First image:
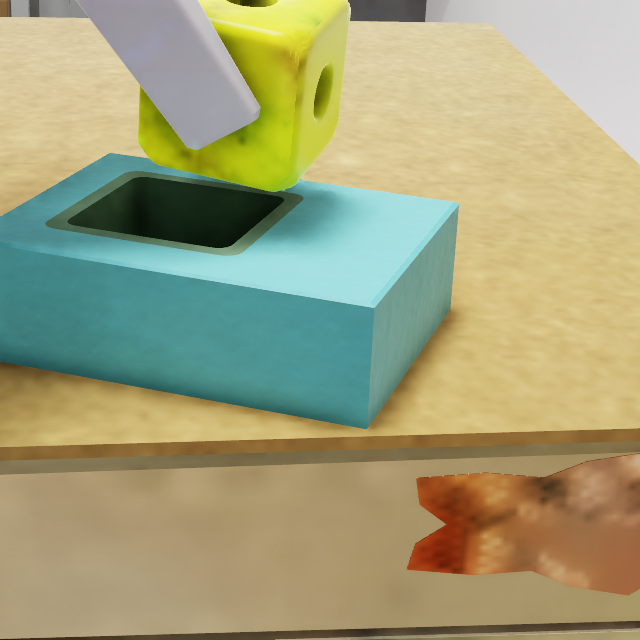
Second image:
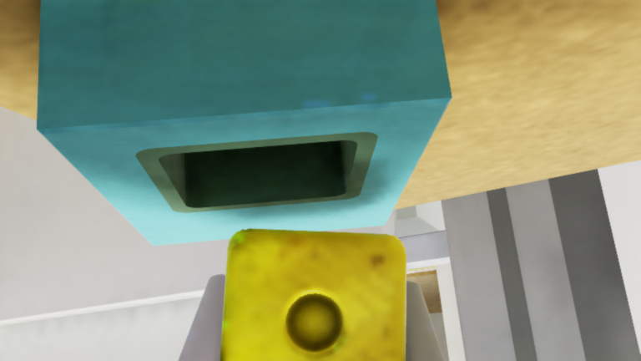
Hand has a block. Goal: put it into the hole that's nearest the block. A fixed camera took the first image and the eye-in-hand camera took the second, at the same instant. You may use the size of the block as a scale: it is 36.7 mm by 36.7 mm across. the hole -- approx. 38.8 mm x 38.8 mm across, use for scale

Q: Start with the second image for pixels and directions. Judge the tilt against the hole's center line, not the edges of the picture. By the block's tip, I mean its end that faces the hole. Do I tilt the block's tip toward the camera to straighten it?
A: No.
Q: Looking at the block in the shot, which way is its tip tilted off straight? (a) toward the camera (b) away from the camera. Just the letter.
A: a
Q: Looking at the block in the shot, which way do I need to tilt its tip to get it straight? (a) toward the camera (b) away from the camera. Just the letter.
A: b
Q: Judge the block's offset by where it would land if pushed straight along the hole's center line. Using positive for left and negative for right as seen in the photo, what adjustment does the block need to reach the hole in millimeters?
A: +10.8 mm
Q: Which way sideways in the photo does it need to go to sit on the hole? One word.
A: left
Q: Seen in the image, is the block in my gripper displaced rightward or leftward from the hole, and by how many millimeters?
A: Rightward, 10.8 mm
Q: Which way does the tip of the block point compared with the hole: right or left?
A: Right
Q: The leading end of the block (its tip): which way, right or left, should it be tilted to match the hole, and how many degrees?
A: Left, 8°
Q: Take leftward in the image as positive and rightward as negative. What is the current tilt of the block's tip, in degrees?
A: -8°
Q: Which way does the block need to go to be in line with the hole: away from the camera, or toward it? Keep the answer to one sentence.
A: It needs to go toward the camera.
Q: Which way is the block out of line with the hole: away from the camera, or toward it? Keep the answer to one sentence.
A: It is out of line away from the camera.
